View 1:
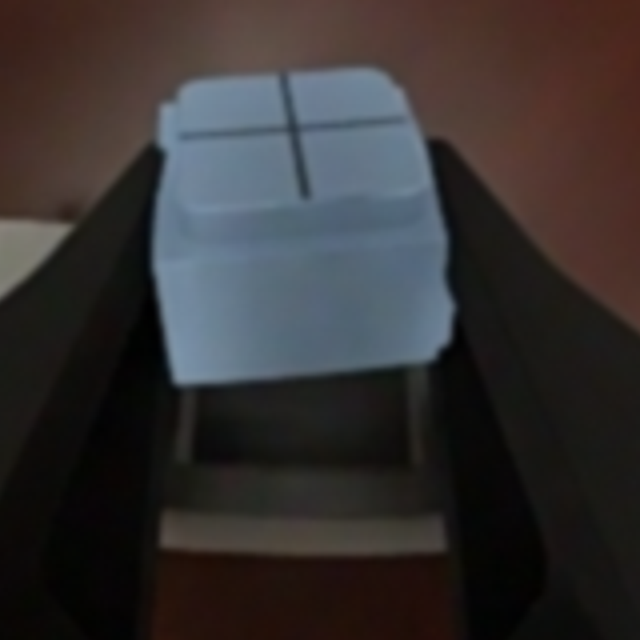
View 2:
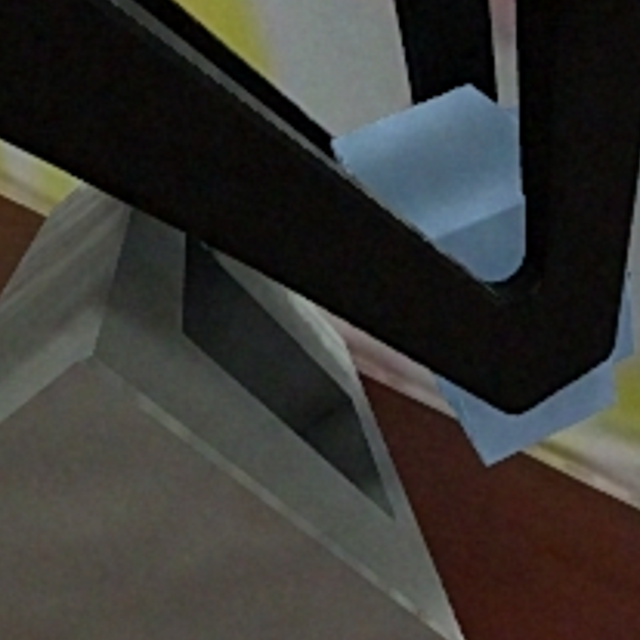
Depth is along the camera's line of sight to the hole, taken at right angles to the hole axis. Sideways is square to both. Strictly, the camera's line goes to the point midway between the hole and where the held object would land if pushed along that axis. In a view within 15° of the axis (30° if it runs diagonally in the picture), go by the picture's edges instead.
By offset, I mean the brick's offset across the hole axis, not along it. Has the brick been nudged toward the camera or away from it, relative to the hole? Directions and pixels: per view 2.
Away from it

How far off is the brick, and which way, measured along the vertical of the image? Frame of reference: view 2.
2.5 mm toward the bottom

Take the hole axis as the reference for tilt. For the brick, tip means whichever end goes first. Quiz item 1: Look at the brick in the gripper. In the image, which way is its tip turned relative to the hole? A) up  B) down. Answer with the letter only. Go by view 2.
A

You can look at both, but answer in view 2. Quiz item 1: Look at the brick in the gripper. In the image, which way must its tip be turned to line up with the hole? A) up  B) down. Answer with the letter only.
B

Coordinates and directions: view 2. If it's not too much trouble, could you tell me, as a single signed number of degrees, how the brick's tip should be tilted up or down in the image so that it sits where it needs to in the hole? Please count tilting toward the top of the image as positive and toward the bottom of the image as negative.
-13.1°

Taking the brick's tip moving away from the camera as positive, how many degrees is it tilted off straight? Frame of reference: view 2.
-7.1°

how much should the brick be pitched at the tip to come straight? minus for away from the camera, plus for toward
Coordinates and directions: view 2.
-7.1°
